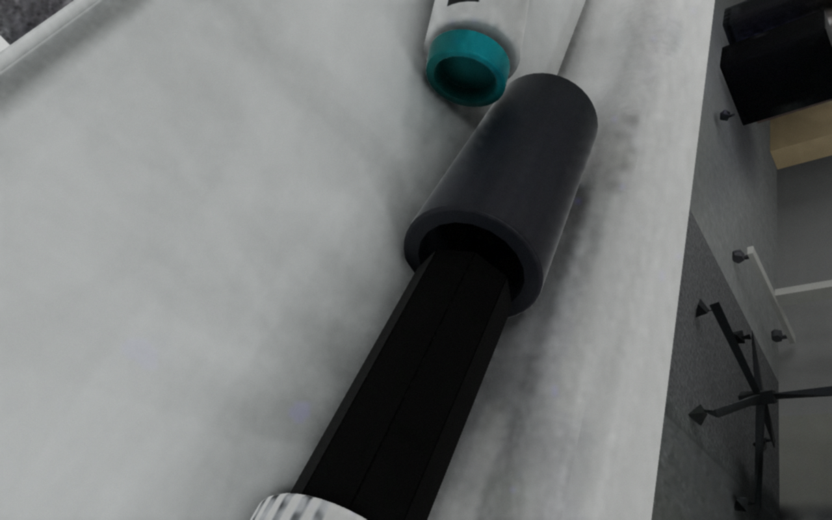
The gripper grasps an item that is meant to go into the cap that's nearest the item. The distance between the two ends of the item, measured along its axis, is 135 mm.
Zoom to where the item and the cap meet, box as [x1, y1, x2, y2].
[240, 70, 690, 520]
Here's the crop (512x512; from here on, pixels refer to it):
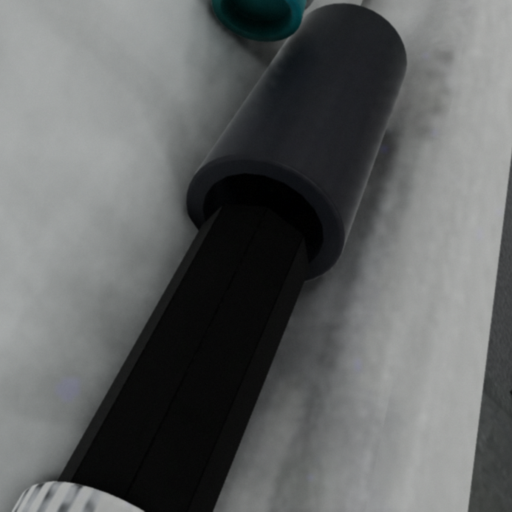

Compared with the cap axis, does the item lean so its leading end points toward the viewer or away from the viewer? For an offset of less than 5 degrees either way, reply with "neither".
neither

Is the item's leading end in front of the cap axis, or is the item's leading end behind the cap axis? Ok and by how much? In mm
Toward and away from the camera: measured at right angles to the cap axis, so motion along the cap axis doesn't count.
behind, 2 mm

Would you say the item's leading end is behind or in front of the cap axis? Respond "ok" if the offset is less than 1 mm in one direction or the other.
behind
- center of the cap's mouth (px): (262, 222)
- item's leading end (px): (254, 247)
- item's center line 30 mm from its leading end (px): (152, 458)
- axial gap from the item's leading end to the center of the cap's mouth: 3 mm
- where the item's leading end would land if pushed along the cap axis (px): (262, 232)
